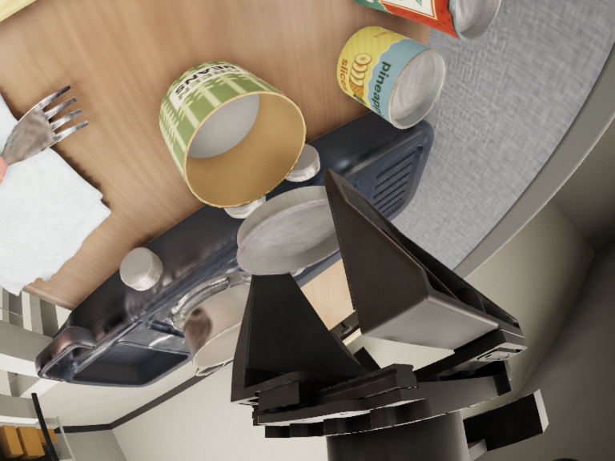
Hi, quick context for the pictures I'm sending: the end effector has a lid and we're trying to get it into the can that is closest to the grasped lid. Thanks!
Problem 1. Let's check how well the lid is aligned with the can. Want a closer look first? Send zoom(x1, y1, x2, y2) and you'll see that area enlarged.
zoom(130, 30, 440, 340)
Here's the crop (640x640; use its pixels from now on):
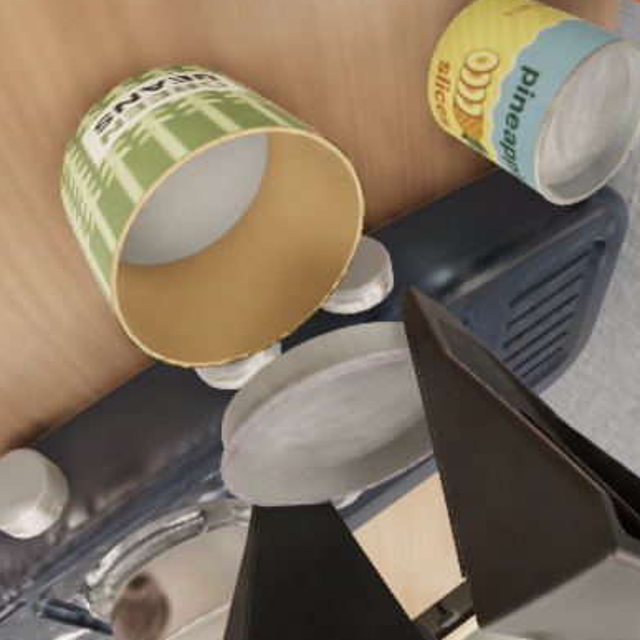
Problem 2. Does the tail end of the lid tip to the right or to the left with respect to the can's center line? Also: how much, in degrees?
Left, 14°
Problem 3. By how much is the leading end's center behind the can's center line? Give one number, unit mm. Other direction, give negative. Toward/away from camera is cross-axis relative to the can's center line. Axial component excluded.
31
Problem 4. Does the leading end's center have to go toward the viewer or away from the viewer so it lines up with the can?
Toward
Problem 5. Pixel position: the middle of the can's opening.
[247, 258]
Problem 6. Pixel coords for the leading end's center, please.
[340, 404]
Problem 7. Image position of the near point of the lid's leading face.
[290, 347]
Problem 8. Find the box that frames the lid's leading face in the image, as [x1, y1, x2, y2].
[220, 320, 449, 468]
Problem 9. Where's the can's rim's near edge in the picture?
[175, 168]
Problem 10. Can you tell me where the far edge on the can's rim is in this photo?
[299, 323]
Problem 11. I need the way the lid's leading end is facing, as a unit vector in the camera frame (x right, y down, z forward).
[-0.36, -0.81, 0.46]
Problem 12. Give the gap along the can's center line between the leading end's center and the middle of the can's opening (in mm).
26 mm
